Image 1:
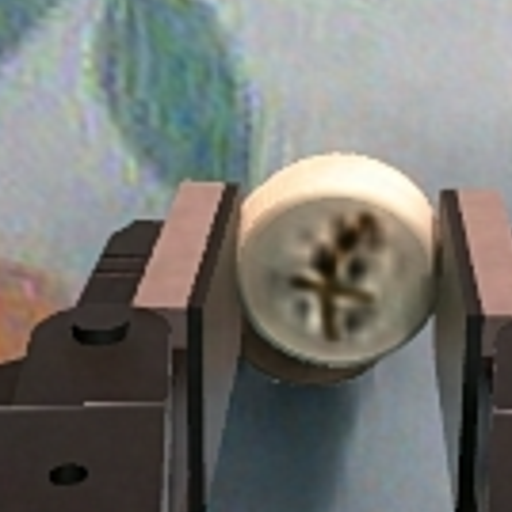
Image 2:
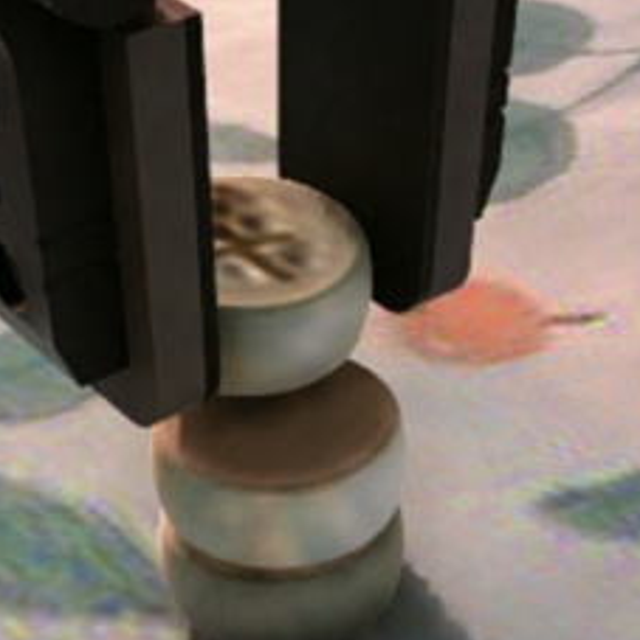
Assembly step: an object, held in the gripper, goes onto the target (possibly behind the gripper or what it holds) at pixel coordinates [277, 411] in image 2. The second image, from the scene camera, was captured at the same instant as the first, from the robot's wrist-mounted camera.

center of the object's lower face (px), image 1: (340, 240)
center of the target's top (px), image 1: (310, 305)
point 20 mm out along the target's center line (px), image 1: (299, 381)
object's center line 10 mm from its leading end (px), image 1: (337, 280)
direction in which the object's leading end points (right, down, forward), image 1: [0.02, -0.36, 0.93]
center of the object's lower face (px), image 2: (241, 323)
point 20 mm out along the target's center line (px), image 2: (269, 227)
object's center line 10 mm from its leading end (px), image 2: (243, 238)
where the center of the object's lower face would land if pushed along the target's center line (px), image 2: (243, 350)
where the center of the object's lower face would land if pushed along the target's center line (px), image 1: (341, 230)
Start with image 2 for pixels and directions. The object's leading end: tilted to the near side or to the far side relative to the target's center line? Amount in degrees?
3.9 degrees to the far side
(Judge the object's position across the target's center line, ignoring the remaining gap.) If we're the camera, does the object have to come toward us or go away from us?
toward us
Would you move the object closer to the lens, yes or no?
Yes
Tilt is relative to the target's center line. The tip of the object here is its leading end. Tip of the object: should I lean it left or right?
Right.
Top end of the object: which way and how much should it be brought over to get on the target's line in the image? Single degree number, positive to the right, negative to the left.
-3.7°
